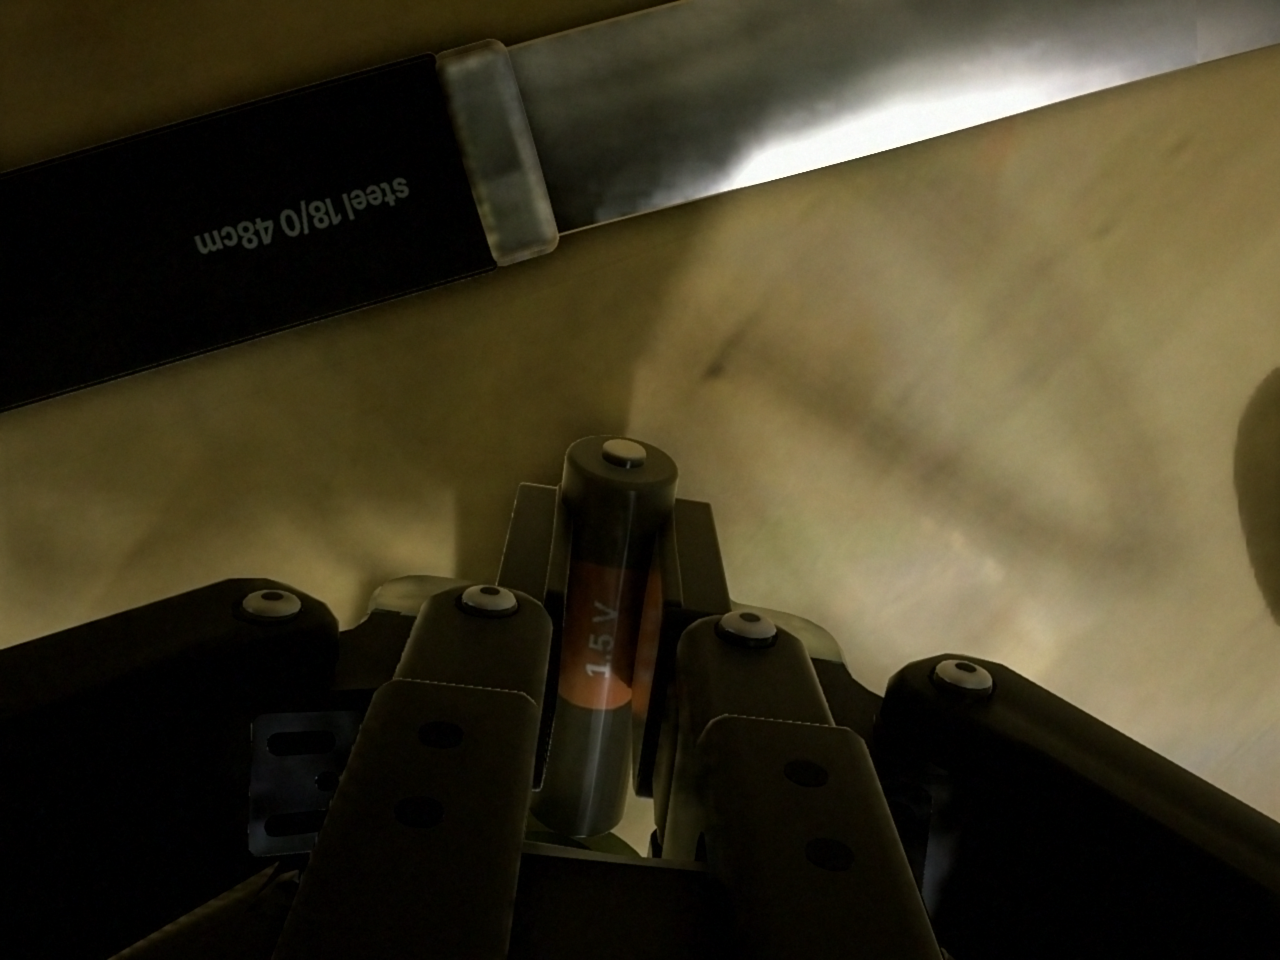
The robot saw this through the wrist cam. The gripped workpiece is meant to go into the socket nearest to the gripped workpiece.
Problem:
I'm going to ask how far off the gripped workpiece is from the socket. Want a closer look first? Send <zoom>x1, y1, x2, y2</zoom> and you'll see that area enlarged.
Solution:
<zoom>330, 340, 950, 960</zoom>
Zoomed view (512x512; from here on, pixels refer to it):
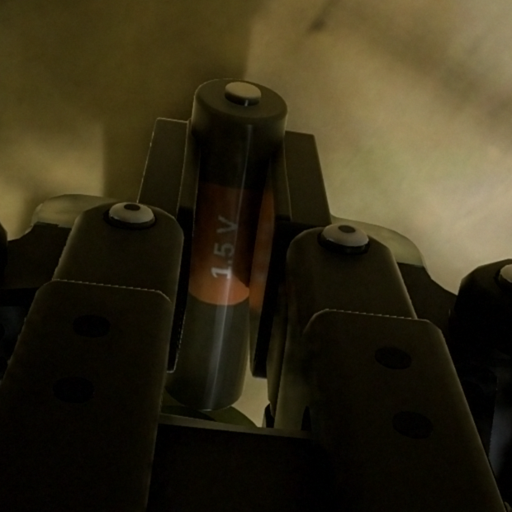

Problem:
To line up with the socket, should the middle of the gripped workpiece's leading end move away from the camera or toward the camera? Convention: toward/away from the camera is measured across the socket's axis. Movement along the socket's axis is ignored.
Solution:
Toward

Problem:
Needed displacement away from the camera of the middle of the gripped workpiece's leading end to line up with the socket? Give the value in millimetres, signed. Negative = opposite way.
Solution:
-7.7

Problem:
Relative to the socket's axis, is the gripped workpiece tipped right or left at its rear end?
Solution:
Left

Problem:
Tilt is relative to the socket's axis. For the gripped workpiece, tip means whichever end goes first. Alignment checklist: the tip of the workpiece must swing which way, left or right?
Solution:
left

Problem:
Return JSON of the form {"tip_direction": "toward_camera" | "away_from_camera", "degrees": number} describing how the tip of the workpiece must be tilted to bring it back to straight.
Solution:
{"tip_direction": "toward_camera", "degrees": 8}

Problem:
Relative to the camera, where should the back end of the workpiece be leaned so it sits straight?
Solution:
Away from the camera

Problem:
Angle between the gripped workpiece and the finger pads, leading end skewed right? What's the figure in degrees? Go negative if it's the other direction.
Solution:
-1

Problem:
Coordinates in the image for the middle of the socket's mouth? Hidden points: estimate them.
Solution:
[189, 439]

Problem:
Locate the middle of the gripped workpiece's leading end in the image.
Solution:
[201, 385]

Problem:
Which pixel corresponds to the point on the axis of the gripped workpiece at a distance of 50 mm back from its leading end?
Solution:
[251, 99]

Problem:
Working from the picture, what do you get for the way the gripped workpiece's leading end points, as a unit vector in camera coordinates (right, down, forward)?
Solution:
[-0.16, 0.90, 0.41]

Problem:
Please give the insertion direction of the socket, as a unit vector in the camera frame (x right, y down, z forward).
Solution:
[-0.30, 0.91, 0.29]

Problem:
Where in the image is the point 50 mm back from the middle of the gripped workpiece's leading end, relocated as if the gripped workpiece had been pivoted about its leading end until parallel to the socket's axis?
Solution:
[301, 96]

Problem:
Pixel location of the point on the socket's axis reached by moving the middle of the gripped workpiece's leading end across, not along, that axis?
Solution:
[198, 413]

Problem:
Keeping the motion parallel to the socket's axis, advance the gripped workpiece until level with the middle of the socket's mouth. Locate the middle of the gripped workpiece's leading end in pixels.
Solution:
[192, 410]
